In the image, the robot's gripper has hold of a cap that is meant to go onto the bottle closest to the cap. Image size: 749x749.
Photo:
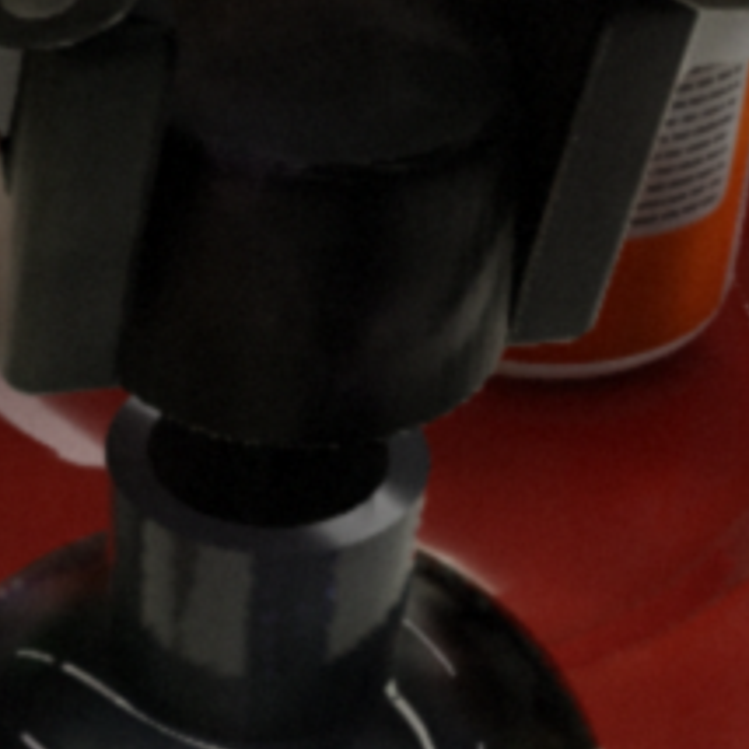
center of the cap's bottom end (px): [297, 320]
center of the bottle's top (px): [269, 451]
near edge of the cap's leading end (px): [289, 453]
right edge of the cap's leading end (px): [505, 334]
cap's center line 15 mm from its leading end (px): [306, 128]
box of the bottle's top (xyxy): [105, 354, 430, 554]
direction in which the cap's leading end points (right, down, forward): [-0.16, 0.75, 0.64]
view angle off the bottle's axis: 51.4 degrees
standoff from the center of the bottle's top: 15.9 mm
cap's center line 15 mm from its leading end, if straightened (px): [310, 125]
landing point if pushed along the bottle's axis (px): [284, 508]
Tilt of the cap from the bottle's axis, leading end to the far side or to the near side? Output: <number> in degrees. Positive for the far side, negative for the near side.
1.4
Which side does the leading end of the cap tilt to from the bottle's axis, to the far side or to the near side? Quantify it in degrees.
1.4 degrees to the far side
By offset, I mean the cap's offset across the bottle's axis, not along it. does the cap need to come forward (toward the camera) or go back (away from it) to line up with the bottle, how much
back, 6.1 mm
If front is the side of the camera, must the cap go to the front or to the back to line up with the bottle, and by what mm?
To the back, 6.1 mm.
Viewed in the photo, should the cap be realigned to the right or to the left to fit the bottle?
Left
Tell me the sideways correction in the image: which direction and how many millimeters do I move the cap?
Left, 1.3 mm
